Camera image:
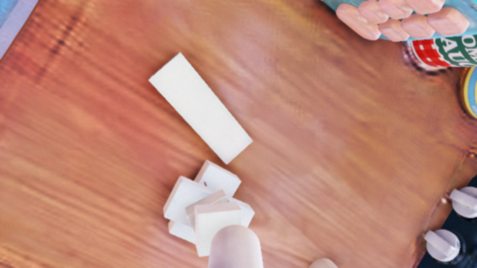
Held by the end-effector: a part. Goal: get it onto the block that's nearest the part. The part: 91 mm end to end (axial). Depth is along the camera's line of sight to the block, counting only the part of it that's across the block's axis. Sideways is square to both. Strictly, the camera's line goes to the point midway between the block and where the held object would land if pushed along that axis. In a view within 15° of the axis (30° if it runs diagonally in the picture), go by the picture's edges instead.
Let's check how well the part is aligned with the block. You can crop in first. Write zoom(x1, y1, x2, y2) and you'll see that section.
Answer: zoom(180, 158, 290, 268)
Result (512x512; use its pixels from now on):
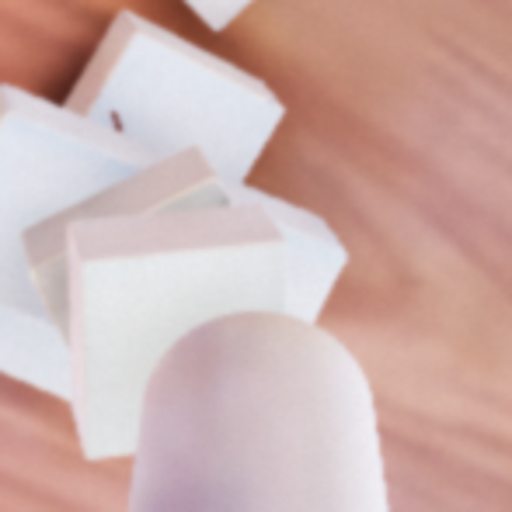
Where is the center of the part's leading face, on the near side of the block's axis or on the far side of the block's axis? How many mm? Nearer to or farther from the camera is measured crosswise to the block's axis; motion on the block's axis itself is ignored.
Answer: 4.2 mm to the far side
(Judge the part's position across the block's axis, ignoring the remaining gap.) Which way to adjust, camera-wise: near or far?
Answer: Near.
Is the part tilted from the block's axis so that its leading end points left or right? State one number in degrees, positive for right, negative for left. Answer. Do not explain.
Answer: +14
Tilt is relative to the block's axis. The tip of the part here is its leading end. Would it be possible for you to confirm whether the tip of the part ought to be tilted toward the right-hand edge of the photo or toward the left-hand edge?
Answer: It ought to be tilted toward the left-hand edge.
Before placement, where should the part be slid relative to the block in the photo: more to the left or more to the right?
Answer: It should be slid more to the left.
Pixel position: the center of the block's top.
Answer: [187, 350]
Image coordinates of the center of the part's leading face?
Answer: [257, 414]
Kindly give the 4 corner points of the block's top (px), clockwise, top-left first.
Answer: [80, 261], [290, 239], [288, 435], [84, 462]
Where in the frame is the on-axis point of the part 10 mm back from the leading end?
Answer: [256, 456]
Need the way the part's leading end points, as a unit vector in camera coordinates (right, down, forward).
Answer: [0.00, -0.21, 0.98]
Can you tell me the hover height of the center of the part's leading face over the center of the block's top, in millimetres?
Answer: 15.3
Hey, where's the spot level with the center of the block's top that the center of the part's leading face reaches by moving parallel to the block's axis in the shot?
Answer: [230, 359]
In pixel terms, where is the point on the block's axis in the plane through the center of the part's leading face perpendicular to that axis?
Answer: [211, 405]
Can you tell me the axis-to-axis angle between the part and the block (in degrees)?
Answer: 15
